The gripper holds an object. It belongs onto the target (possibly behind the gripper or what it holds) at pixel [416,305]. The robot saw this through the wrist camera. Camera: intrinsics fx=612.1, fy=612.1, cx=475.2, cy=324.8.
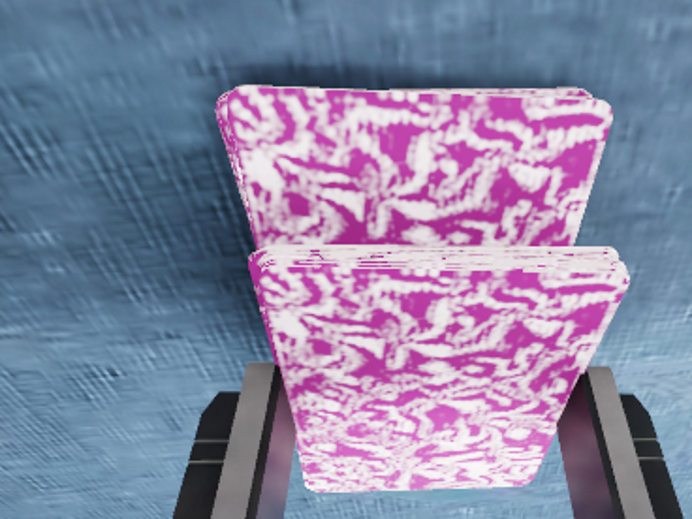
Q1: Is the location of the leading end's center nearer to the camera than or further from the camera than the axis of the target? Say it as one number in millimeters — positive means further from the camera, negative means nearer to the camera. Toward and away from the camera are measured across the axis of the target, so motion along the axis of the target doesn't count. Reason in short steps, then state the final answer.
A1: Leading end at (433, 387), target at (416, 305)
Gap along the axis ≈ 8.8 mm
Pushed straight on, it lands at (430, 354)
Its miss has a component of 49.6 px further from the camera
Scale that way ≈ 3.02 px/mm
Offset = 49.6 / 3.02 = 16.4 mm
Final answer: +16.4
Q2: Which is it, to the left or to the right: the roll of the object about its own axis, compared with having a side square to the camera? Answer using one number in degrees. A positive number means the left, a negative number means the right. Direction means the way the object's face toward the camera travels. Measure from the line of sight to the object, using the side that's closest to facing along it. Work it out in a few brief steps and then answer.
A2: Across its leading end, its midline runs from (291, 390) to (566, 385)
Square to the camera, that would run from (293, 395) to (568, 380)
So it's rolled about 4° to the right
Final answer: -4
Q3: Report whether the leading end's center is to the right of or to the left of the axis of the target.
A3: Right
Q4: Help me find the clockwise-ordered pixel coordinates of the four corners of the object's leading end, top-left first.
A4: (249, 239), (626, 243), (532, 467), (315, 475)
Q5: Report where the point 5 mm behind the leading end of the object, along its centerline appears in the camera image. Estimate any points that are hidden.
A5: (434, 408)
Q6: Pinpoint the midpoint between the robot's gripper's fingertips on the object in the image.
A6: (433, 400)
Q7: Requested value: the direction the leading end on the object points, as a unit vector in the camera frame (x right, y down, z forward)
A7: [-0.08, -0.80, 0.59]
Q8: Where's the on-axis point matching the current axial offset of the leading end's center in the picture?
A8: (418, 340)
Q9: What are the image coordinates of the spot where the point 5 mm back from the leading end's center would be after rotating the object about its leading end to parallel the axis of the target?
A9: (434, 407)
